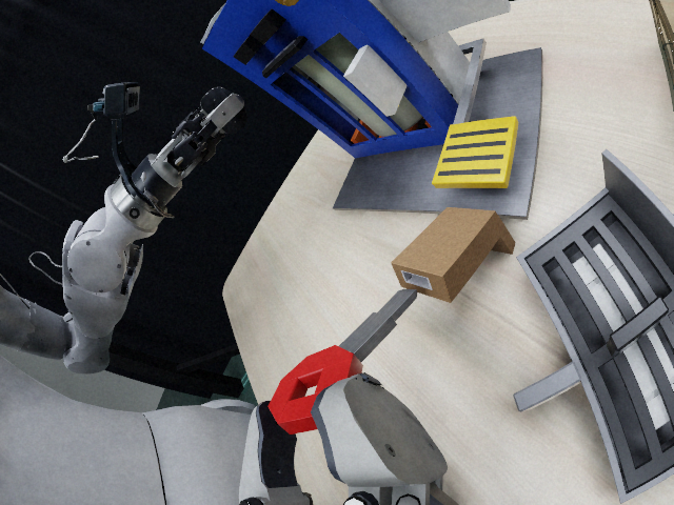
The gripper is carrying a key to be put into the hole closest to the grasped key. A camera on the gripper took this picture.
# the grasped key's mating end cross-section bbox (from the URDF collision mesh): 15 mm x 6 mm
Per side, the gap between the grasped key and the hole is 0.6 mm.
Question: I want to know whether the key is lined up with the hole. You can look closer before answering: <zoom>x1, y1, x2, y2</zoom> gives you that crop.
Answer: <zoom>310, 240, 450, 380</zoom>
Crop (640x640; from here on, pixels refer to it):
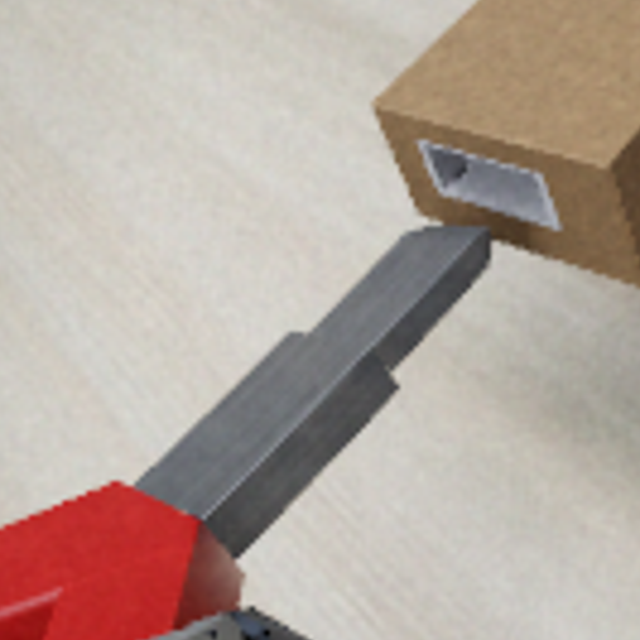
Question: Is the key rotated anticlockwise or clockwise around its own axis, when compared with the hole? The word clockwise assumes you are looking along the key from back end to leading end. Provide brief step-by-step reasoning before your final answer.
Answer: Across its leading end, its midline runs from (456, 220) to (469, 240)
Matched to the hole, that would run from (459, 220) to (467, 239)
So it's rolled about 16° anticlockwise
So: Anticlockwise
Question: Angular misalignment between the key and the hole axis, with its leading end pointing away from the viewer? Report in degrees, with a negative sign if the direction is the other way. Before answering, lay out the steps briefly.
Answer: If it were straight, the key would be seen about 63° from end-on
It's seen about 63° from end-on
Its back end leans 63 - 63 = 0°
So: 0
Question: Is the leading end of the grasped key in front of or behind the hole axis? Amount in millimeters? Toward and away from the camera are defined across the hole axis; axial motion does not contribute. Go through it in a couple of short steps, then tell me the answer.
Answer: Leading end at (463, 230), hole at (487, 184)
Gap along the axis ≈ 6.1 mm
Pushed straight in, it lands at (497, 194)
Its miss has a component of 0.5 px away from the viewer
Scale that way ≈ 4.52 px/mm
Offset = 0.5 / 4.52 = 0.1 mm
So: Behind, 0.1 mm
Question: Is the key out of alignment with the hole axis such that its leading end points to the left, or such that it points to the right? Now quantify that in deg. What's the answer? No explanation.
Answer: Left, 1°
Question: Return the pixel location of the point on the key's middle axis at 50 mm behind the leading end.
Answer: (132, 571)
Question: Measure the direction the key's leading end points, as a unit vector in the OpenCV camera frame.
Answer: [0.71, -0.60, 0.37]
